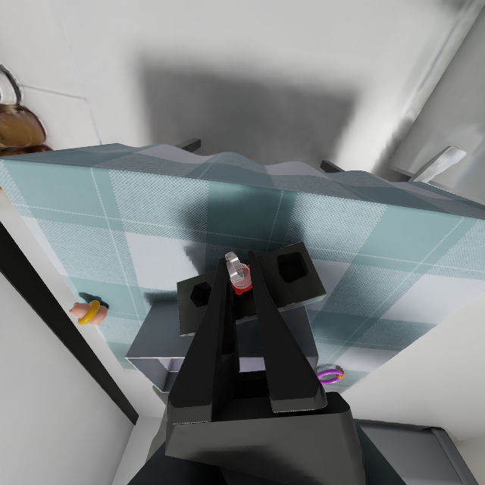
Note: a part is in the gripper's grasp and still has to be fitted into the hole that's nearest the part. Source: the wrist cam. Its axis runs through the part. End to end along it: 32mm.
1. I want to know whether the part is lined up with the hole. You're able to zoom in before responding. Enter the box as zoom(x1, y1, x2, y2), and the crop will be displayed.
zoom(190, 220, 290, 320)
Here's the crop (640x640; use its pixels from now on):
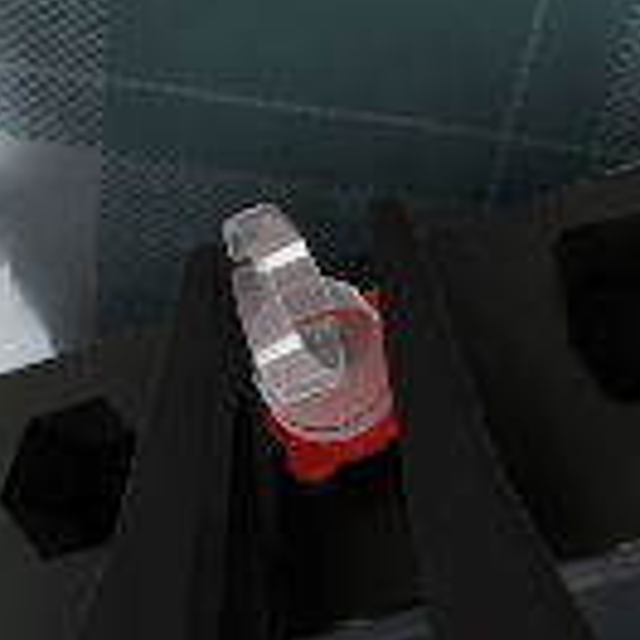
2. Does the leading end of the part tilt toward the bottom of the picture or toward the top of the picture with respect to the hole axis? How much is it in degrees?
10° down
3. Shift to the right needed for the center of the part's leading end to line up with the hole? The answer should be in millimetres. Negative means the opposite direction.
0
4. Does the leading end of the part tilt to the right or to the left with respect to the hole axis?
right
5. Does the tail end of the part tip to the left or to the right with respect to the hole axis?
left
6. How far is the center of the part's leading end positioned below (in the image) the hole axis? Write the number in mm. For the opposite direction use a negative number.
0
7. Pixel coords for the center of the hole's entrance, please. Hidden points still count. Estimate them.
x=350, y=390
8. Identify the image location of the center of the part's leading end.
x=345, y=383
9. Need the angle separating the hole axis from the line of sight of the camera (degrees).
19
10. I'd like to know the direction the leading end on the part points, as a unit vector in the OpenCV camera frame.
[0.31, 0.55, 0.78]
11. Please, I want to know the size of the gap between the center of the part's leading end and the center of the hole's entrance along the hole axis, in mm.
3
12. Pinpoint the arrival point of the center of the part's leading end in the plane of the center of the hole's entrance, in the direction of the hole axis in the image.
x=352, y=390
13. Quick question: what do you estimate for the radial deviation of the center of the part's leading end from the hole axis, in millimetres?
0
